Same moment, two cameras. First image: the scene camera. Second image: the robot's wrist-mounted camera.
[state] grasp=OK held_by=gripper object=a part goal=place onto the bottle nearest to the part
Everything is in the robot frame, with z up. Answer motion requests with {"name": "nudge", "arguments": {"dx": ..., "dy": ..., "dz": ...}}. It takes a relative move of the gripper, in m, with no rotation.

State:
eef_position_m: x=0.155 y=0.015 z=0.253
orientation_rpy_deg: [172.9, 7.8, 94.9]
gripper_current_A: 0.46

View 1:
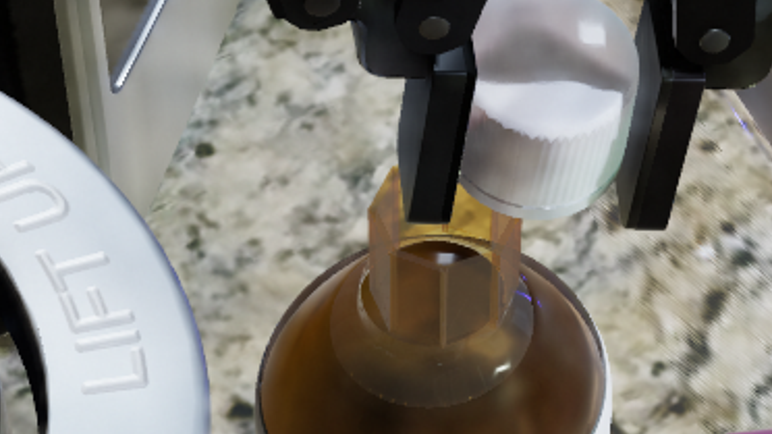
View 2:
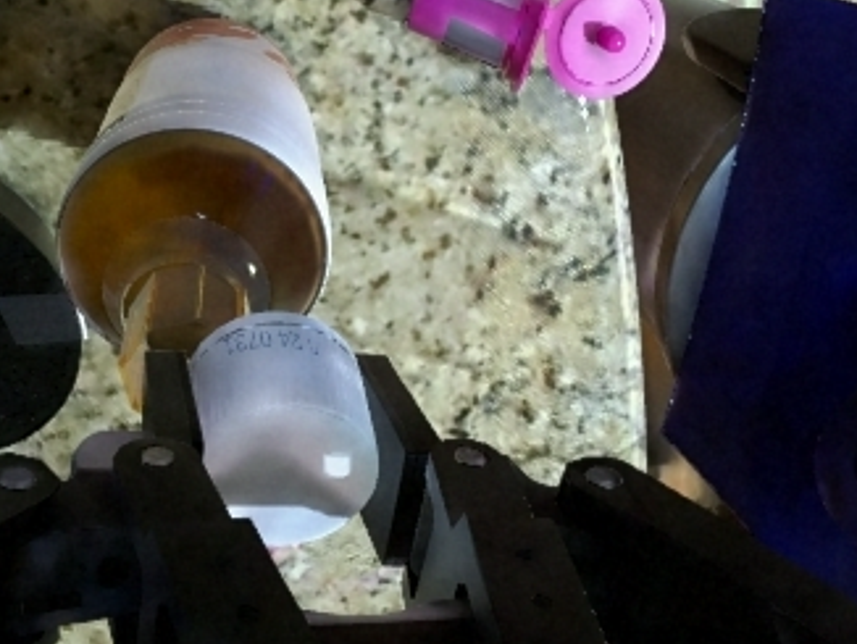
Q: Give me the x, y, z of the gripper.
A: x=0.155 y=0.015 z=0.253
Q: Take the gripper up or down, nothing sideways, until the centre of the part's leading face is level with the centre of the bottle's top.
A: {"name": "nudge", "arguments": {"dx": 0.000, "dy": 0.000, "dz": -0.010}}
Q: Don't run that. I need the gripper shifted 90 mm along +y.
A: {"name": "nudge", "arguments": {"dx": 0.000, "dy": 0.090, "dz": 0.000}}
